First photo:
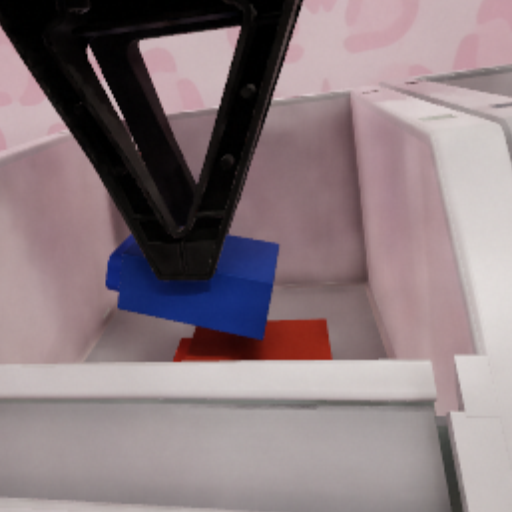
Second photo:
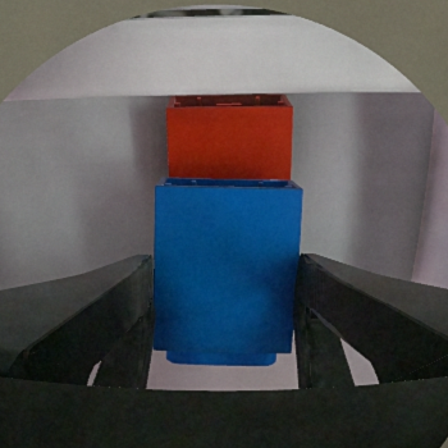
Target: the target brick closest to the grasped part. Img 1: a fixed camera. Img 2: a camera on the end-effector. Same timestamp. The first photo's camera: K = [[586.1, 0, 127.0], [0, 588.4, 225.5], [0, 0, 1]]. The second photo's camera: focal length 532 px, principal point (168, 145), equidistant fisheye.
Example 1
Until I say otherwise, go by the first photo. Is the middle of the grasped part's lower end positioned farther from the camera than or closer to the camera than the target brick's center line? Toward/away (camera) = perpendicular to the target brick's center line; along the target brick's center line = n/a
Farther
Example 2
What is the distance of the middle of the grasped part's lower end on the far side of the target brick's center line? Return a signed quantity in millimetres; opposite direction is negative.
3.7
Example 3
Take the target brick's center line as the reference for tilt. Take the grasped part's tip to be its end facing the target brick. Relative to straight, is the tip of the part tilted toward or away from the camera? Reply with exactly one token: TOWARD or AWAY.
AWAY
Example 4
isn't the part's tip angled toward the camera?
no
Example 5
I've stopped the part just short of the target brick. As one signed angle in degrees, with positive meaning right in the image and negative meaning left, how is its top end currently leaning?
14°
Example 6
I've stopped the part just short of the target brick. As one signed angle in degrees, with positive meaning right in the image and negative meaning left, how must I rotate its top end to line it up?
-14°
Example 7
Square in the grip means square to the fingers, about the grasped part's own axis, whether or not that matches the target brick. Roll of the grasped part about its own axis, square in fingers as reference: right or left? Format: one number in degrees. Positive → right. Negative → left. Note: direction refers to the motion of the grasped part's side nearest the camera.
-2
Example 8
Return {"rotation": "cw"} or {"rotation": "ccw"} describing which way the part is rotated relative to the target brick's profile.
{"rotation": "cw"}
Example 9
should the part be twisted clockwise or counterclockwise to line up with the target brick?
counterclockwise
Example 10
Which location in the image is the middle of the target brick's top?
(257, 344)
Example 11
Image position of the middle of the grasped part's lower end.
(198, 300)
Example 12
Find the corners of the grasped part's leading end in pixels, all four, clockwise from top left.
(147, 268), (271, 293), (263, 341), (116, 309)
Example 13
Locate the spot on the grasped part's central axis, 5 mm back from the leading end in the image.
(200, 284)
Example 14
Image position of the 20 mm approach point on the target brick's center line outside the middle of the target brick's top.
(249, 276)
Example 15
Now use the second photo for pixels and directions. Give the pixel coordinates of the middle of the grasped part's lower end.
(224, 255)
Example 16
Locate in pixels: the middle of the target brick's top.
(230, 180)
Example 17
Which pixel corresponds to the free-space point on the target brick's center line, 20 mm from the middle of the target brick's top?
(232, 212)
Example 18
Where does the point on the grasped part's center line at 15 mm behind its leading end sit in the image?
(226, 273)
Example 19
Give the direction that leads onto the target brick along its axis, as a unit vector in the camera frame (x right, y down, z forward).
[0.08, -0.30, 0.95]
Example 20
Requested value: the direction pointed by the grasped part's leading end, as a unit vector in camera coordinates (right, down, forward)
[0.08, -0.05, 1.00]
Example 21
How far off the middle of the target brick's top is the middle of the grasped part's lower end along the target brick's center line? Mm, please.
13.0 mm
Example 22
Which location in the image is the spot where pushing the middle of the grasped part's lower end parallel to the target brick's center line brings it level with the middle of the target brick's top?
(224, 232)
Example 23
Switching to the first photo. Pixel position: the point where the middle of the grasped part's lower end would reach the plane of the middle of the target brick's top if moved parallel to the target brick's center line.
(203, 343)
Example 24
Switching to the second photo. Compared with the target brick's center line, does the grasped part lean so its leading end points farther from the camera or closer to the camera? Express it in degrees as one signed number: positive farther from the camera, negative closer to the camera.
14
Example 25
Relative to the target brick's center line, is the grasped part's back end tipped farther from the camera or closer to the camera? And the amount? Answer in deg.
Closer, 14 deg
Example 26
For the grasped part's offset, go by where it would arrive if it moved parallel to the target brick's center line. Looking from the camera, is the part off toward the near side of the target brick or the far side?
Far side
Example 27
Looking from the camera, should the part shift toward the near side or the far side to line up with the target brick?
Near side
